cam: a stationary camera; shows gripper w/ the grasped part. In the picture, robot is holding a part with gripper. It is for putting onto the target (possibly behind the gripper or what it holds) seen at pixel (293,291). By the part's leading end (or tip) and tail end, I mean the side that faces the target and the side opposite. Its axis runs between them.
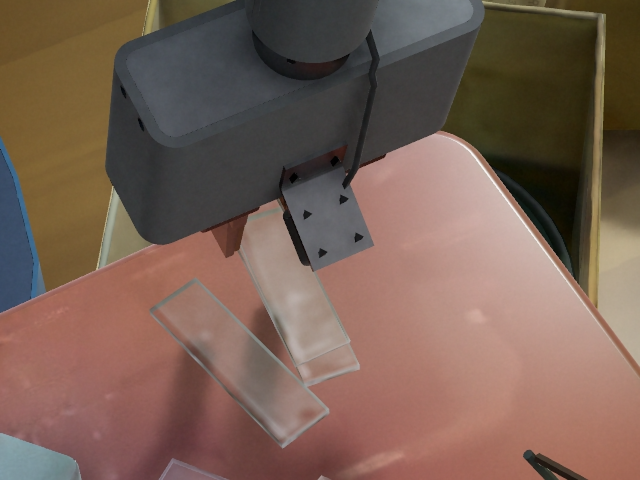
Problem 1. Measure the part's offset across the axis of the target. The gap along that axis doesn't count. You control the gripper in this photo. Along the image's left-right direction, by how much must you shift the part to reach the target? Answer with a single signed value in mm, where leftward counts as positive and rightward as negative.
-7 mm

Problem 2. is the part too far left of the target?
yes

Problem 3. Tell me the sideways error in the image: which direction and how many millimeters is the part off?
Left, 7 mm

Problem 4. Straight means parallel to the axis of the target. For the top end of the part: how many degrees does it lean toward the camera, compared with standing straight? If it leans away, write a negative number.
+19°

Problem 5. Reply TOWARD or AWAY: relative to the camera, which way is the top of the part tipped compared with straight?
TOWARD

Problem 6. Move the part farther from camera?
No

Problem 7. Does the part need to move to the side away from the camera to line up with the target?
No

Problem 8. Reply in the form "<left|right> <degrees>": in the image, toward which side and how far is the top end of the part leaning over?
right 11

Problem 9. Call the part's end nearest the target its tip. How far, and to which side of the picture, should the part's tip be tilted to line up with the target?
11° to the right

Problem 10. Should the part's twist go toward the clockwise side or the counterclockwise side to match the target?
clockwise

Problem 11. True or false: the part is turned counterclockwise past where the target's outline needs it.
True

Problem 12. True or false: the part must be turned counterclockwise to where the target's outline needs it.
False
